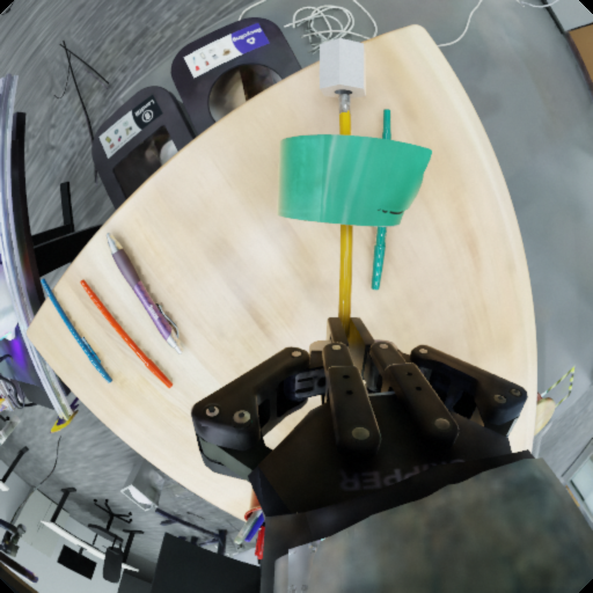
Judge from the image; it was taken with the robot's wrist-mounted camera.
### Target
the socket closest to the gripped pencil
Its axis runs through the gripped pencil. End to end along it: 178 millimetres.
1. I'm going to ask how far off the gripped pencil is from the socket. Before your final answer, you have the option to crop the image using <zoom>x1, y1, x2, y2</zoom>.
<zoom>280, 60, 400, 180</zoom>
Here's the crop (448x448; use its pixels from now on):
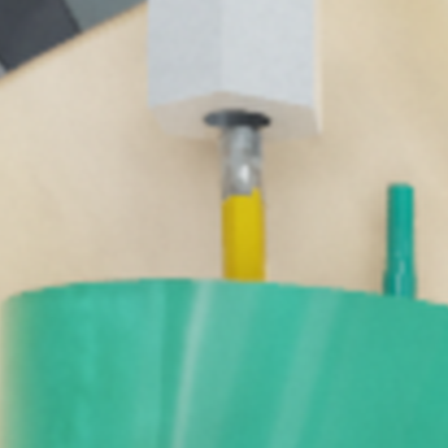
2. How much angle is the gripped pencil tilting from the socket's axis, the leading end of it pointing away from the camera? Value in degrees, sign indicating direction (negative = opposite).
17
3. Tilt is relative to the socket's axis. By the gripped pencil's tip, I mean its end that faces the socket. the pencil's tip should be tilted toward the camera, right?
yes
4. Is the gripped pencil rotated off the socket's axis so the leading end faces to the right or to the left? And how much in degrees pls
left, 3 deg
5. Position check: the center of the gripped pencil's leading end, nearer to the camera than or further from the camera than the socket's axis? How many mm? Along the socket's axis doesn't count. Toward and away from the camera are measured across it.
Hard to tell from this view: probably between 3 mm nearer and 9 mm further. A closer look or another angle would help.
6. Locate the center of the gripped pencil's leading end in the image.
(240, 137)
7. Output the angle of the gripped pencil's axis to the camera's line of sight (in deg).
56 deg
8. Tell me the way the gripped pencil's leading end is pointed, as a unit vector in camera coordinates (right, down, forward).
[0.02, -0.99, -0.11]
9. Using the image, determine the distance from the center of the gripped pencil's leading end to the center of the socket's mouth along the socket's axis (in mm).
4 mm
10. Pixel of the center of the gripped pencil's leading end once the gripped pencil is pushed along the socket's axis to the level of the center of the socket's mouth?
(240, 119)
